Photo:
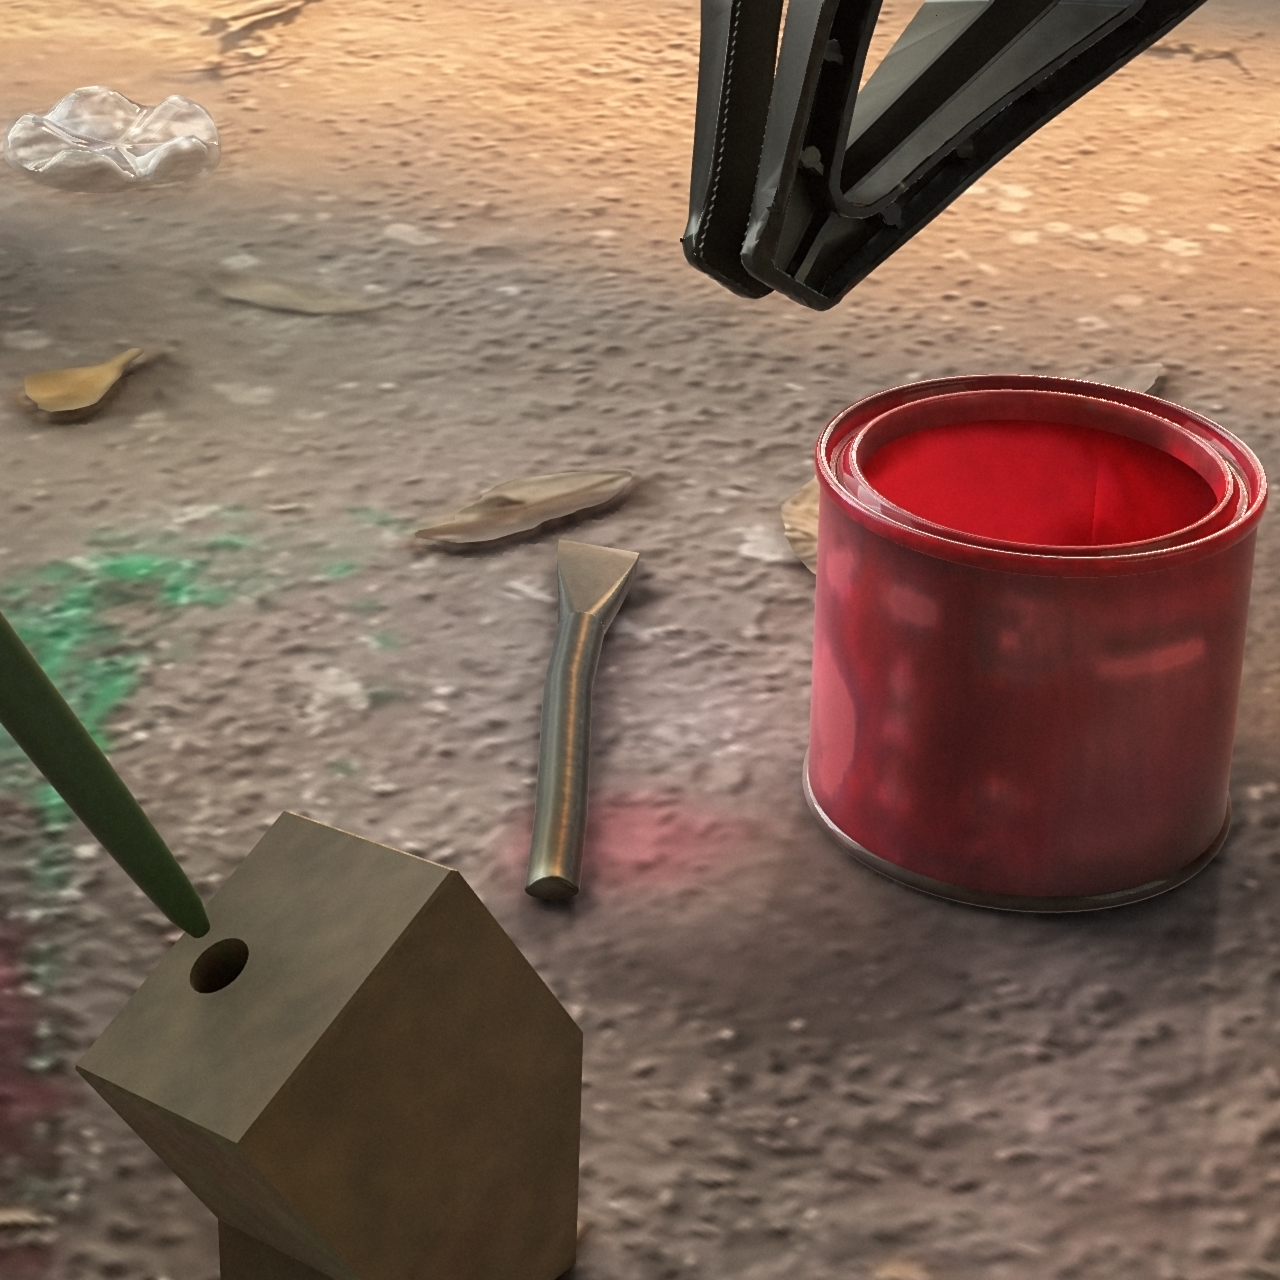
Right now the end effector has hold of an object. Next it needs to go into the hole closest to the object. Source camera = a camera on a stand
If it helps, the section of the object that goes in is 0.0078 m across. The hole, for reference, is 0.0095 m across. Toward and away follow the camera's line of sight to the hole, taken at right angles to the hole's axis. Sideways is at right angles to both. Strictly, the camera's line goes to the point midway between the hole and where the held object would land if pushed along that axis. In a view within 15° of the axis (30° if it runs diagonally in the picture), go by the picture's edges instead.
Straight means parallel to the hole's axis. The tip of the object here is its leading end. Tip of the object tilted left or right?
Left

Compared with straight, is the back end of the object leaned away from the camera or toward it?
Toward the camera

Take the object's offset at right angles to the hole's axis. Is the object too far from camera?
Yes

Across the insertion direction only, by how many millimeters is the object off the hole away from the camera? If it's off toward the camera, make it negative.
+4.1 mm
